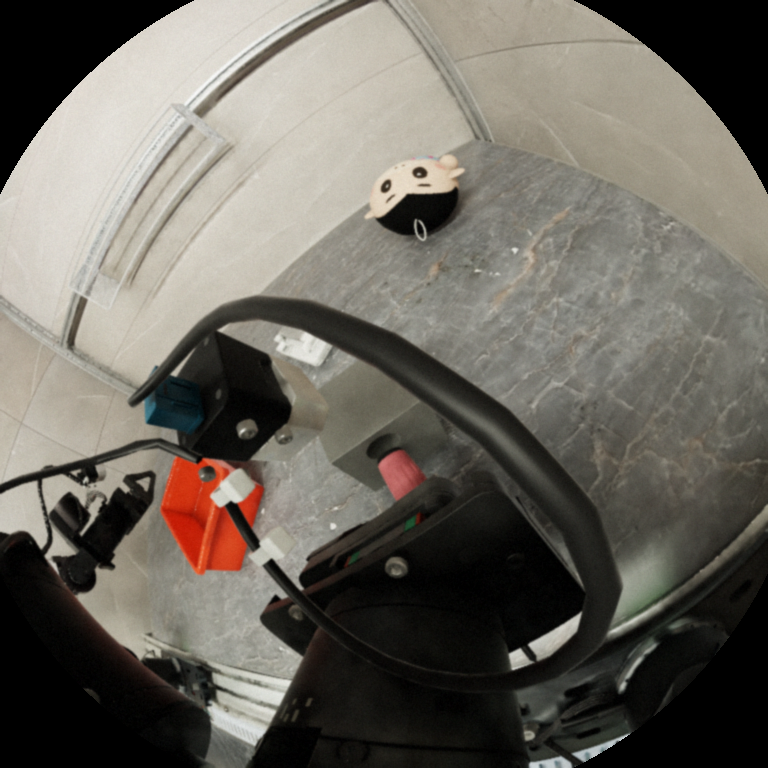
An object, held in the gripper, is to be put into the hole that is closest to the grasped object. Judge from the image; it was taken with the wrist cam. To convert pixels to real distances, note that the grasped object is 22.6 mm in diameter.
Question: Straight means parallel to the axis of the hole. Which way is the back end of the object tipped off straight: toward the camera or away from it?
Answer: The back end is tipped away from the camera.
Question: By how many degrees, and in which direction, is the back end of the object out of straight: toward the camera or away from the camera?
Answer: 11°, away from the camera
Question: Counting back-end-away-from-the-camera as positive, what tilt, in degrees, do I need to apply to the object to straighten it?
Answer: -11 degrees
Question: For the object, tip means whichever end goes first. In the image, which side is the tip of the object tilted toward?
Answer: Left
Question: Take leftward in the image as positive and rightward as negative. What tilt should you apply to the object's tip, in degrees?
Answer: -2°
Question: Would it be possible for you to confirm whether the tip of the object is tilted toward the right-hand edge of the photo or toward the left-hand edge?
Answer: It is tilted toward the left-hand edge.
